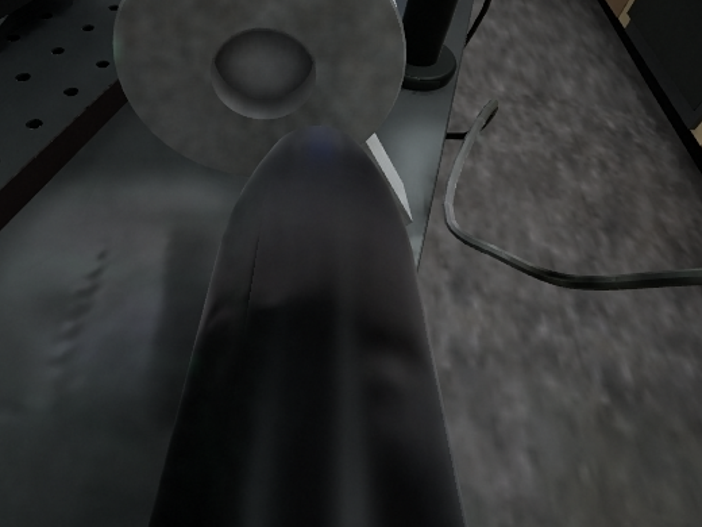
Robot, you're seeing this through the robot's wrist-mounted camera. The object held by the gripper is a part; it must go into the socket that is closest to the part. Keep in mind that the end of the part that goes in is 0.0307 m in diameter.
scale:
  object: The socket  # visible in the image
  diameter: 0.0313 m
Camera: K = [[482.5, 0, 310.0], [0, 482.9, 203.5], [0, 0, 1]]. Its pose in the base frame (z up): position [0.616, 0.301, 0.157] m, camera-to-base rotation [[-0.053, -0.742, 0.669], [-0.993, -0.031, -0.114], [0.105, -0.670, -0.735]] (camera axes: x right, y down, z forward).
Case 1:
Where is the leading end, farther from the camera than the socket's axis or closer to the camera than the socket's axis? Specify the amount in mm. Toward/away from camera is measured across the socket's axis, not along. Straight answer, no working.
farther, 4 mm
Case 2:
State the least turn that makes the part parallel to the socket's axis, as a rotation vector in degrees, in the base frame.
[0, -9, 6]
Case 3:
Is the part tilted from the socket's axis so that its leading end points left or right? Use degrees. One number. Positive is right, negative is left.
5
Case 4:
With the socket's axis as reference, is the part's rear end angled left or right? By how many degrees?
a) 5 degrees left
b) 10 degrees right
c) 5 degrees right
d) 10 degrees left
a
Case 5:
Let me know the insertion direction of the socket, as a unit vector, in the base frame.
[1.00, 0.00, 0.00]
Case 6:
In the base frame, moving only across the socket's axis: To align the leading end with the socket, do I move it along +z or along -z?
+z
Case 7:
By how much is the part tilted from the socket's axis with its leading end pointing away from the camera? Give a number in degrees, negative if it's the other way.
9
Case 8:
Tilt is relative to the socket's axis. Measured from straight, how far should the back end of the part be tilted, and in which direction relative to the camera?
9°, away from the camera
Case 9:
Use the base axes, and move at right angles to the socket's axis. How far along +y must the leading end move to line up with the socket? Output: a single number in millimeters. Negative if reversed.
14
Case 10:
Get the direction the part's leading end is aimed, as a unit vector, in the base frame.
[0.98, -0.10, -0.15]
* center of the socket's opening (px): [263, 77]
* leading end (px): [317, 165]
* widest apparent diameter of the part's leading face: 97 px
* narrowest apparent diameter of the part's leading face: 80 px
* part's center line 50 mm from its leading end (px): [312, 323]
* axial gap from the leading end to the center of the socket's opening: 34 mm
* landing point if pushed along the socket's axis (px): [310, 88]
